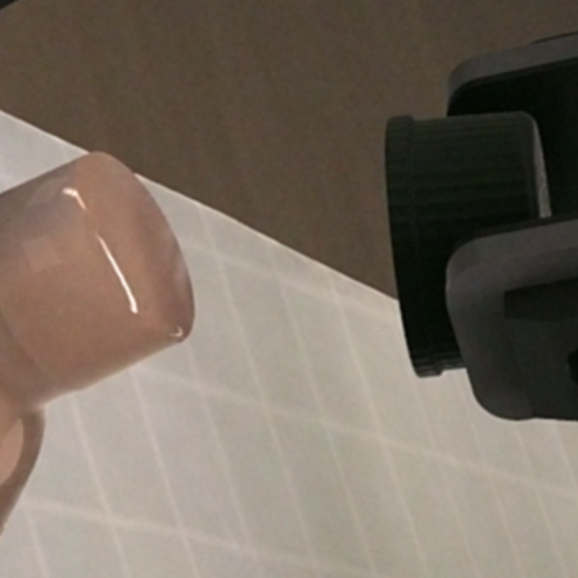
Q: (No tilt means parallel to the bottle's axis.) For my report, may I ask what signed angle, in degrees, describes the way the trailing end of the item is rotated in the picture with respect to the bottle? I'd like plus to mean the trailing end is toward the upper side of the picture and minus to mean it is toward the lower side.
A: -20°
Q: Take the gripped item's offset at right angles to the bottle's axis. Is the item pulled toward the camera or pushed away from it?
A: pushed
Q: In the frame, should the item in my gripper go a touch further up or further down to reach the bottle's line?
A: up
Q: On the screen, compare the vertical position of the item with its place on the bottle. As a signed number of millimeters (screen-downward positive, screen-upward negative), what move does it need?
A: -13.8 mm
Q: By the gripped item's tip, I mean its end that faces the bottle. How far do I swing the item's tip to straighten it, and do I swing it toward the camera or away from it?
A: 13°, away from the camera
